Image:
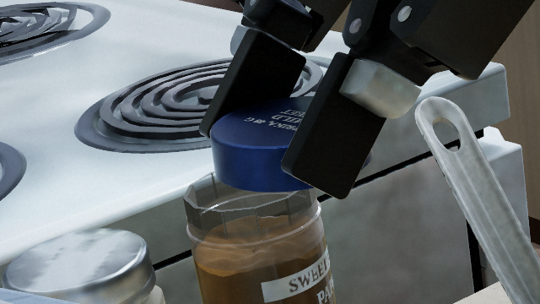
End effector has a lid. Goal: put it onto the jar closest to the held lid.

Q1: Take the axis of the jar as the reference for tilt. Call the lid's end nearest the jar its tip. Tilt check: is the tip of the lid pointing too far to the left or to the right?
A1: left

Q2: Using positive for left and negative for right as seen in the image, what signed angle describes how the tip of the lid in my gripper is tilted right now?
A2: 2.2°

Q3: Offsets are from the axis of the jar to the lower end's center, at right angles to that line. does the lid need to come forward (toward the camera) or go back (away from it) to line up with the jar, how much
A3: back, 20 mm

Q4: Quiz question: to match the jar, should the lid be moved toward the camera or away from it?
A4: Away from it

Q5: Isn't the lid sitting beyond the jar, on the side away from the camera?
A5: No

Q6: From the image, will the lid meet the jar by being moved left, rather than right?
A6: Yes

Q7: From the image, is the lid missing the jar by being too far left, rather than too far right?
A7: No
